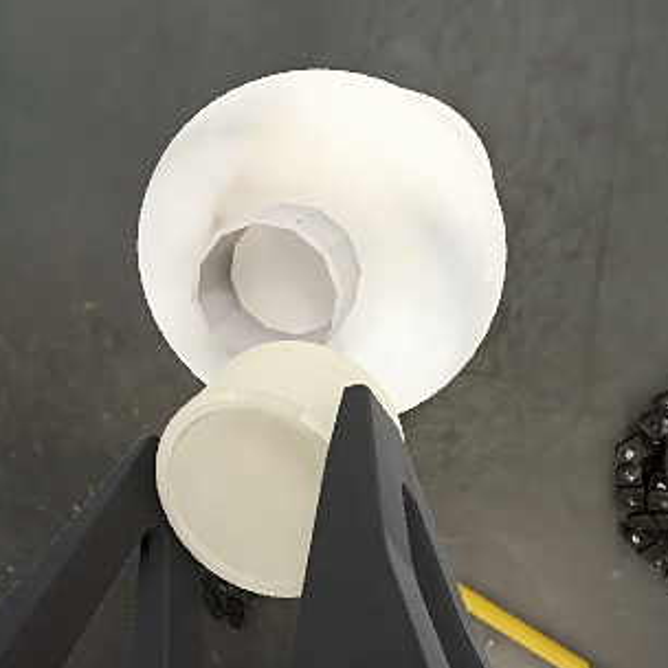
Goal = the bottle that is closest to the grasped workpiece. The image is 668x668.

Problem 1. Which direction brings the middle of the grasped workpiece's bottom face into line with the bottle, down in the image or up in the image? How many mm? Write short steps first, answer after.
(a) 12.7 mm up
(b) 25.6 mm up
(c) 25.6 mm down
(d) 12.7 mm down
Leading end at (299, 436), bottle at (264, 295)
Gap along the axis ≈ 7.9 mm
Pushed straight on, it lands at (308, 419)
Its miss has a component of 117.0 px down in the image
Scale that way ≈ 4.57 px/mm
Offset = 117.0 / 4.57 = 25.6 mm
Answer: b
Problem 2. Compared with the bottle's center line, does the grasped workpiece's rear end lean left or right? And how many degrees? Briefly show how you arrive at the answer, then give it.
Leading end at (299, 436)
20 mm back along its center line: (263, 484)
If it were straight, that would be at (270, 490)
The difference has a component of 6.9 px left
At about 5.83 px/mm, that's 6.9 / 5.83 = 1.2 mm
Its rear end leans asin(1.2 / 20) = 3° that way, so its leading end points right
Answer: Left, 3°
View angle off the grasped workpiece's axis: 30°
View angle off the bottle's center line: 23°
